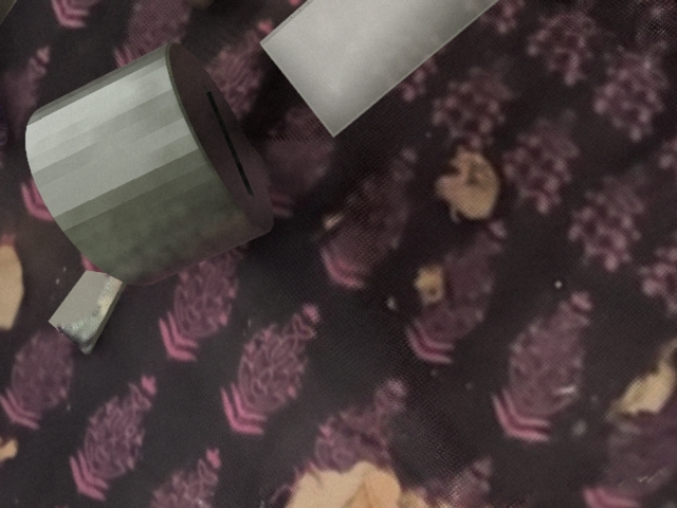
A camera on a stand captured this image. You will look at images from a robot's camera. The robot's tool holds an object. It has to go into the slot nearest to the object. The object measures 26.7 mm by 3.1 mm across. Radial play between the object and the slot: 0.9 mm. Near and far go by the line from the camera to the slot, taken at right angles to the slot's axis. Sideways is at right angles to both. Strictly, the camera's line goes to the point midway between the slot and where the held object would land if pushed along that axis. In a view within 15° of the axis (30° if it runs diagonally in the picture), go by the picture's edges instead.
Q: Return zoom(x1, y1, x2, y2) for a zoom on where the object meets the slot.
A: zoom(160, 0, 530, 370)
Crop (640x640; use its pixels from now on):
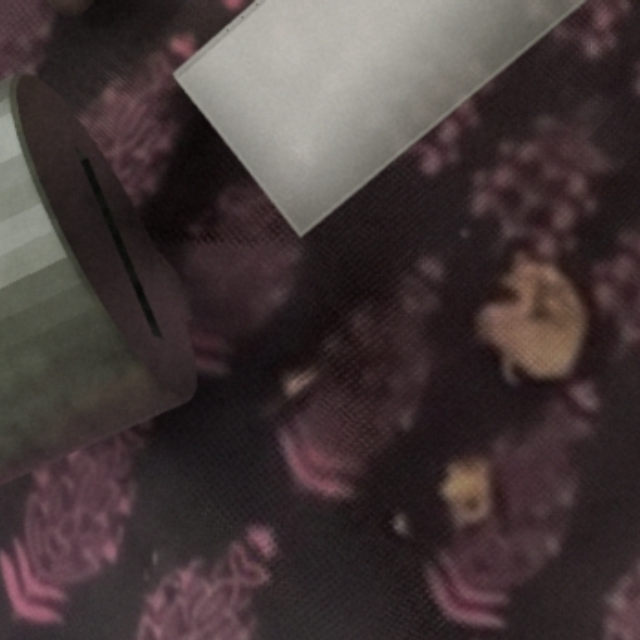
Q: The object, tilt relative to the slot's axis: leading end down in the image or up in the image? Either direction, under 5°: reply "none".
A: Down
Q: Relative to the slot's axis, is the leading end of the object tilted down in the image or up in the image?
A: Down
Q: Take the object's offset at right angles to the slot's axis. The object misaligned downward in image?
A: No
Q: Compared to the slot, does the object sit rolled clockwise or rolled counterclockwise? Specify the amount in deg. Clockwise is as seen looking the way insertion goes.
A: Counterclockwise, 13°
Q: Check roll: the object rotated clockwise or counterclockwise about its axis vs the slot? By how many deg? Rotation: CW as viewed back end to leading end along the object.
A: Counterclockwise, 13°
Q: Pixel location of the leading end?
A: (238, 158)
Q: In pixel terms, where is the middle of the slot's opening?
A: (119, 243)
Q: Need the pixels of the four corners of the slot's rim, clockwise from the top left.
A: (73, 144), (87, 157), (164, 340), (153, 335)
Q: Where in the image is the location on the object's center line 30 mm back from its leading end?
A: (414, 8)
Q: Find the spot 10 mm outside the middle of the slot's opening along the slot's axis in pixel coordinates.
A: (184, 212)
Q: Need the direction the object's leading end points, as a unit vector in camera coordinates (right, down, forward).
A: [-0.78, 0.62, 0.10]
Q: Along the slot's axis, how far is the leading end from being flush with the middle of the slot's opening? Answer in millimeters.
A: 19.6 mm
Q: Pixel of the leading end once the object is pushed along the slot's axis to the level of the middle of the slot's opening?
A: (109, 220)
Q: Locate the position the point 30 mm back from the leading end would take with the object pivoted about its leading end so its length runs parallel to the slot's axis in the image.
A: (445, 60)
